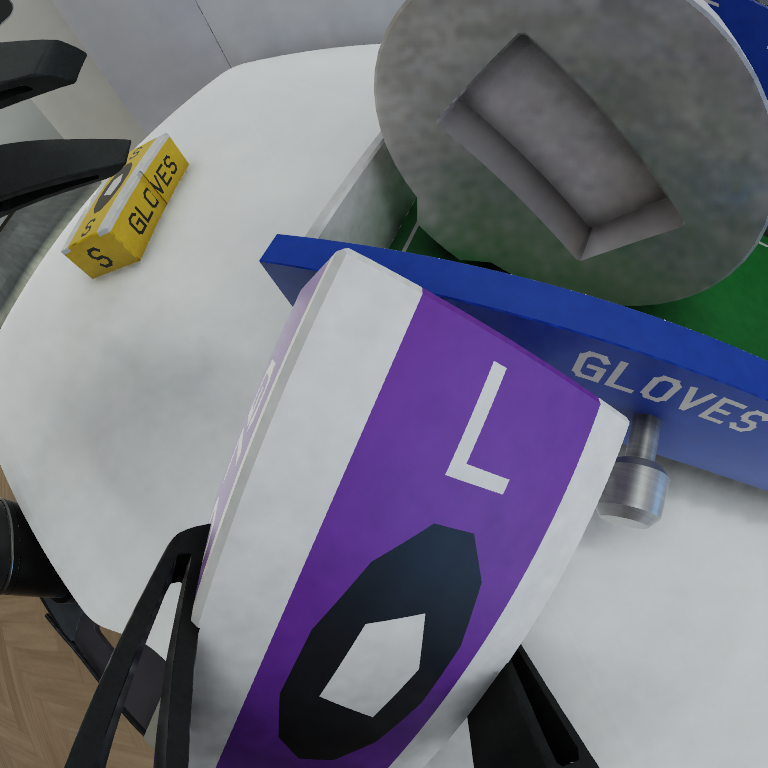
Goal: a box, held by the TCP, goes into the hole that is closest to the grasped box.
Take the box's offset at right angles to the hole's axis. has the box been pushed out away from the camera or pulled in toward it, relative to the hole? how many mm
pushed out away from the camera, 4 mm
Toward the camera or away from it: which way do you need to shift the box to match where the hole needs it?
Toward
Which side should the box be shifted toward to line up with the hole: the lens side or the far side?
the lens side
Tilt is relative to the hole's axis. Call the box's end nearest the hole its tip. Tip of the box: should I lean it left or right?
Right.
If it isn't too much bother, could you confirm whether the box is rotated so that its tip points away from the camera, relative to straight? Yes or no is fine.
No
